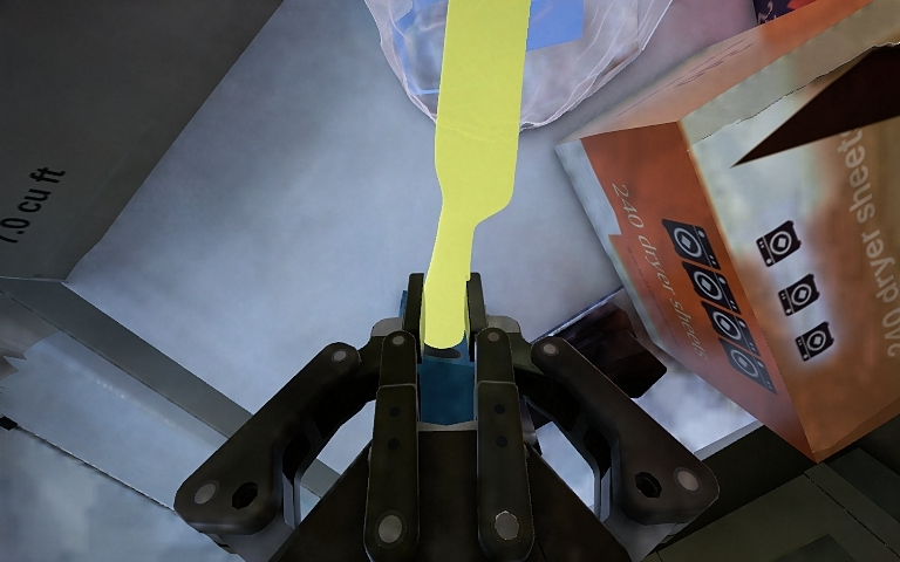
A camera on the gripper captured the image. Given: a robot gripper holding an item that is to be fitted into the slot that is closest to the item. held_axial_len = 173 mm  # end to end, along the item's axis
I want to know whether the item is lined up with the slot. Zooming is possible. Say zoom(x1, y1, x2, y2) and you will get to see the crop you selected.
zoom(300, 210, 520, 430)
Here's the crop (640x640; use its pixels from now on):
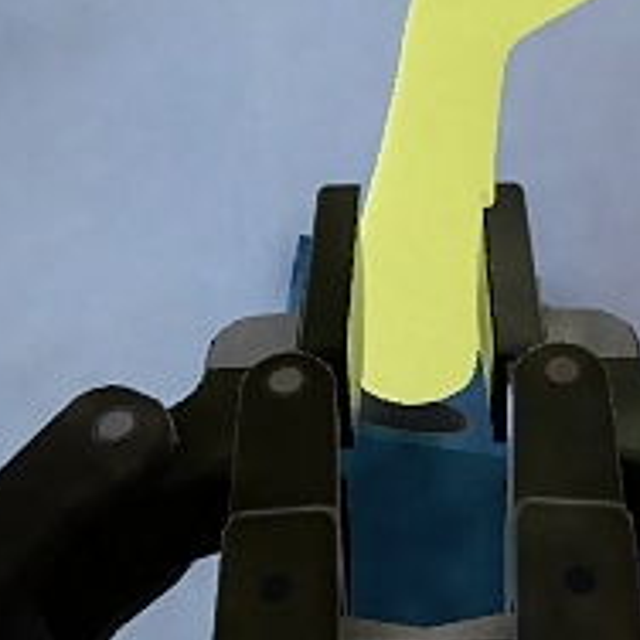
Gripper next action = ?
Swing the item's tail end 2° right and 28° to the far side, pivoting on its leading end. Shift the item 2.0 mm left. Then push it straight in.
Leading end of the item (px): (408, 398)
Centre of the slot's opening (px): (394, 410)
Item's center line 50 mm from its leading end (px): (435, 231)
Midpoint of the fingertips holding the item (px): (422, 228)
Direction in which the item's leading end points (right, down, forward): [-0.11, 0.67, 0.74]
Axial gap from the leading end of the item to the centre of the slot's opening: 2.3 mm
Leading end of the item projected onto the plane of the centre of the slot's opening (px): (405, 408)
